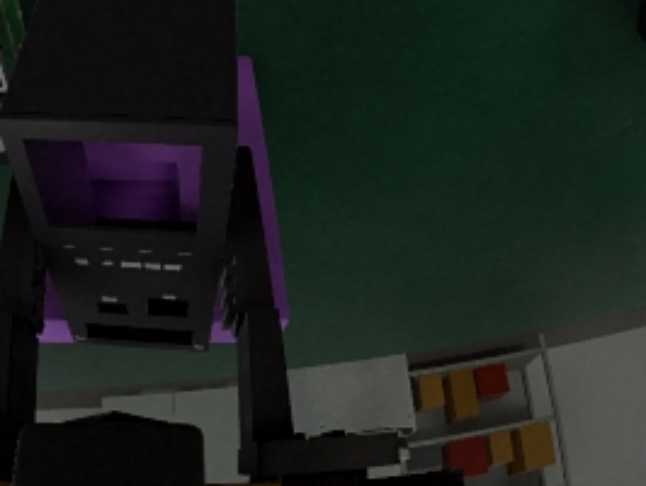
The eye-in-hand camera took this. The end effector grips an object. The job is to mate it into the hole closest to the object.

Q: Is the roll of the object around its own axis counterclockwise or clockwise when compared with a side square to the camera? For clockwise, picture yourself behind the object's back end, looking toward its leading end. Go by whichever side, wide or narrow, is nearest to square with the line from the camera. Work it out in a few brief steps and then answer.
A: Across its leading end, its midline runs from (83, 278) to (211, 286)
Square to the camera, that would run from (83, 287) to (211, 277)
So it's rolled about 9° clockwise
Answer: Clockwise

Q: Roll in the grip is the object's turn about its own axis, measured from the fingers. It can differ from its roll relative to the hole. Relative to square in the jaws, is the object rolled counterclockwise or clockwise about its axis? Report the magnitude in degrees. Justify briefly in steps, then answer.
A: Across its leading end, its midline runs from (83, 278) to (211, 286)
Square in the fingers, that would run from (83, 283) to (211, 281)
So it's rolled about 5° clockwise
Answer: Clockwise, 5 degrees

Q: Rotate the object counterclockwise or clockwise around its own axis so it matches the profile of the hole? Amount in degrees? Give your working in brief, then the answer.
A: Across its leading end, its midline runs from (83, 278) to (211, 286)
Matched to the hole, that would run from (83, 284) to (211, 280)
So it's rolled about 6° clockwise
Answer: Counterclockwise, 6 degrees

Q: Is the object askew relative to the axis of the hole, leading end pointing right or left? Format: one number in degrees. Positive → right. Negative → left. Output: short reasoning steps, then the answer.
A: Leading end at (147, 282)
50 mm back along its center line: (140, 185)
If it were straight, that would be at (160, 196)
The difference has a component of 21.7 px left
At about 4.23 px/mm, that's 21.7 / 4.23 = 5.1 mm
Its back end leans asin(5.1 / 50) = 6° that way, so its leading end points right
Answer: 6

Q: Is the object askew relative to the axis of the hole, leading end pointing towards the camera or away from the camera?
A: Towards

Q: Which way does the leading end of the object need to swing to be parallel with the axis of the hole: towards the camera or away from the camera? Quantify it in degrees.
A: Away, 3 degrees

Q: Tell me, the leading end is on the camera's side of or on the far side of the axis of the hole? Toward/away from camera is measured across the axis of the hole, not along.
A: Camera's side

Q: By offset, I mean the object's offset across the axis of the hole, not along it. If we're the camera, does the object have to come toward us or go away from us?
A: away from us

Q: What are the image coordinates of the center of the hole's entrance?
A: (120, 216)

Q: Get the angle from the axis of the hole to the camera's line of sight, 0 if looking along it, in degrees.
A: 30 degrees

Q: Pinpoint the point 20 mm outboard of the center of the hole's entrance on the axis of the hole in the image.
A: (122, 183)

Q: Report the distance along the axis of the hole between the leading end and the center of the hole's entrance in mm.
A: 4.8 mm

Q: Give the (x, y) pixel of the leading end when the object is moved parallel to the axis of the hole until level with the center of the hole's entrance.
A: (146, 288)

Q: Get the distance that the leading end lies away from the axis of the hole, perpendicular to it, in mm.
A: 27.3 mm
